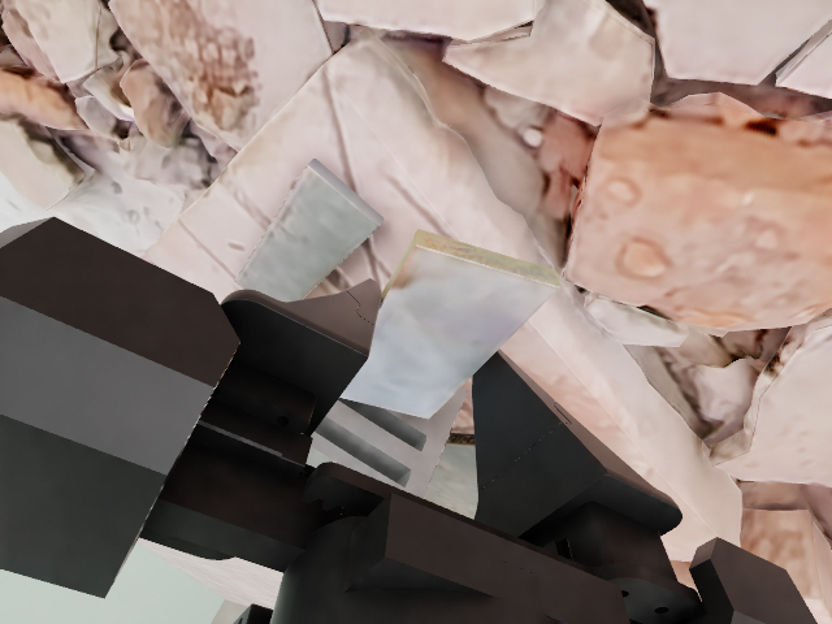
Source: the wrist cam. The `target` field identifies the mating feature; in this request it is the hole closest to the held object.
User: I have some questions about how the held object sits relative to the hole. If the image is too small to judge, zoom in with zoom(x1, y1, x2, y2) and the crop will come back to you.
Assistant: zoom(250, 240, 550, 540)
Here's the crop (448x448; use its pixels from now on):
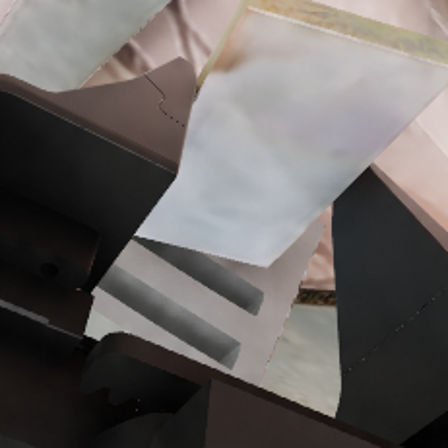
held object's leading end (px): (196,240)
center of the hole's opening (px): (196,265)
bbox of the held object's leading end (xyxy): [118, 210, 269, 268]
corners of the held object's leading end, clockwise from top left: (123,210), (269,246), (267,268), (118,233)
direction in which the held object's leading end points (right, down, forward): [-0.35, 0.54, 0.77]
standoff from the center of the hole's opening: 0.0119 m
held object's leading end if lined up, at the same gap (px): (209,249)
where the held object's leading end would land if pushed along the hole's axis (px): (184,256)

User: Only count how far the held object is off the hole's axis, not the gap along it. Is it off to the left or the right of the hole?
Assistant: left

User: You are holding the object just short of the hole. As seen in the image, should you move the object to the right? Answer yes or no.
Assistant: Yes

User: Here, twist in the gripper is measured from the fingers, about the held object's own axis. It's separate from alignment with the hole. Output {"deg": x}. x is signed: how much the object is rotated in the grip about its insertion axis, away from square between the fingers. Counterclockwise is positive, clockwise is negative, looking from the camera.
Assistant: {"deg": 8}

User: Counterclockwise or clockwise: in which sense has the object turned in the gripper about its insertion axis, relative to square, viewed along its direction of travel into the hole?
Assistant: Counterclockwise

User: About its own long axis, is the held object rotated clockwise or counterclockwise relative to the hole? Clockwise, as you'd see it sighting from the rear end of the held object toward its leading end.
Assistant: counterclockwise

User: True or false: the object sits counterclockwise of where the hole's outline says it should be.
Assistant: True.

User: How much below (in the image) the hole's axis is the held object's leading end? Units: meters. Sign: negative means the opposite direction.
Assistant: -0.0022

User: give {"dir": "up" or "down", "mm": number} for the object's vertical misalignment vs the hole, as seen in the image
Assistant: {"dir": "up", "mm": 2.2}

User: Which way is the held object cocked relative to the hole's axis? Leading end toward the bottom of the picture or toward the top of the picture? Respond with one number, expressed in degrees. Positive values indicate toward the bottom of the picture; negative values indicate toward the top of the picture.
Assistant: -2

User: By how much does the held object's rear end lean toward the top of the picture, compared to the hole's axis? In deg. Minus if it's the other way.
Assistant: -2
